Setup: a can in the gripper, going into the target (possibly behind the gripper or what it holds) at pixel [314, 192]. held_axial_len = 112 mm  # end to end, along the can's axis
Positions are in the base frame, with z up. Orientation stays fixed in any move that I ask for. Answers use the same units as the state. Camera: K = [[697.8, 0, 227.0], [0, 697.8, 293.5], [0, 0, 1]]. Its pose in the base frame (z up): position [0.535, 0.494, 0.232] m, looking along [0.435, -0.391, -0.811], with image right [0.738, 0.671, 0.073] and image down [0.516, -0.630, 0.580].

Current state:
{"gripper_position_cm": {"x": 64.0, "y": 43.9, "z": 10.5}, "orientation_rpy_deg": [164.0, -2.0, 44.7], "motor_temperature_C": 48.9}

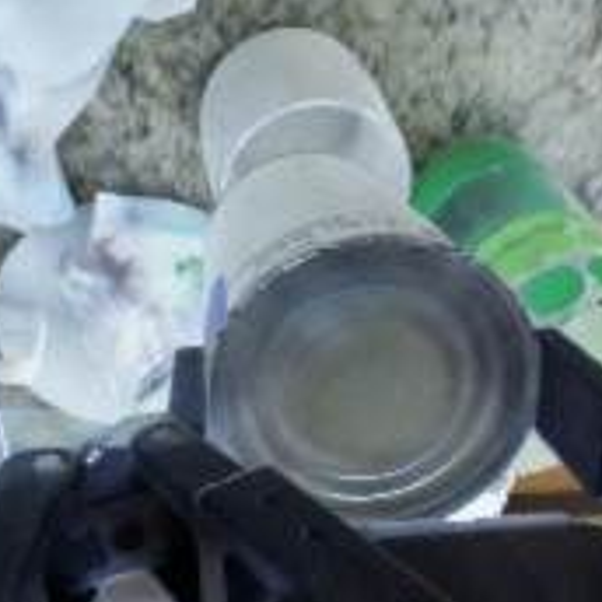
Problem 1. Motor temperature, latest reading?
48.9 C
